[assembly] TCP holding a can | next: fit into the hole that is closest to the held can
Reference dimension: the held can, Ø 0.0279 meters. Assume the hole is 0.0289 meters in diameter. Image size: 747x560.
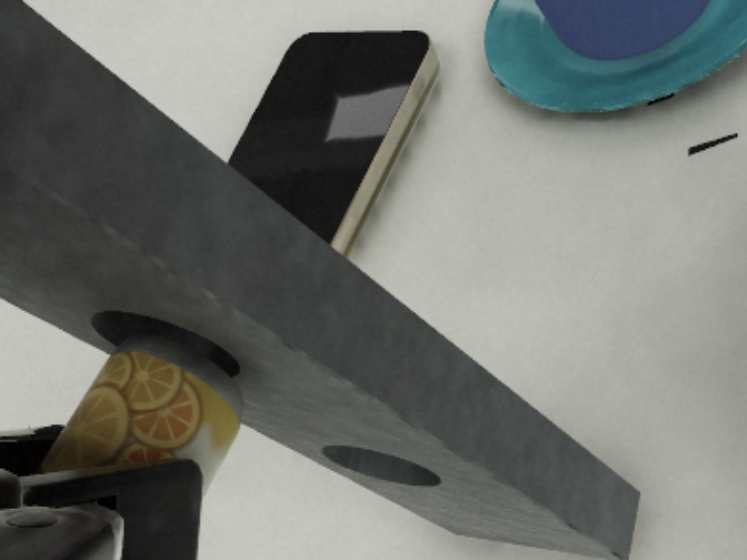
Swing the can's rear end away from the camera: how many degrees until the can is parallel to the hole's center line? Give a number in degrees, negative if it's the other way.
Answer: +10

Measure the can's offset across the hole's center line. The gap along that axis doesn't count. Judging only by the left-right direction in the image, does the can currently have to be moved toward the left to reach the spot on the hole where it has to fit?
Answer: Yes

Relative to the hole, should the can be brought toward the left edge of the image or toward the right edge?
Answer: It should be brought toward the left edge.

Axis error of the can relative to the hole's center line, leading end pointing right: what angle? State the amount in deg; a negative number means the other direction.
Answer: +10

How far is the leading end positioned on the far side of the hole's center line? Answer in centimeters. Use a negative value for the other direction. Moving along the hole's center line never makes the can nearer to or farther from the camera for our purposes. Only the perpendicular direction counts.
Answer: +0.4

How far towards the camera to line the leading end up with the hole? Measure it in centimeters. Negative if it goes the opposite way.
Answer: +0.4
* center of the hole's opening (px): (165, 347)
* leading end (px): (183, 378)
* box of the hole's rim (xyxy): [90, 310, 239, 378]
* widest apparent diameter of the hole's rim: 158 px
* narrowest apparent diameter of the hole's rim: 44 px
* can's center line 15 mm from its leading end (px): (145, 443)
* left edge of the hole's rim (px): (90, 320)
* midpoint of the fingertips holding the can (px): (124, 503)
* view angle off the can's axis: 66°
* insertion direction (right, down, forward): [0.30, -0.93, 0.23]
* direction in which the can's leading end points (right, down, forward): [0.43, -0.81, 0.41]
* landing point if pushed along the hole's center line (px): (189, 361)
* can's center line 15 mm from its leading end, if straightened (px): (158, 453)
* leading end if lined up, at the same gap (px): (159, 364)
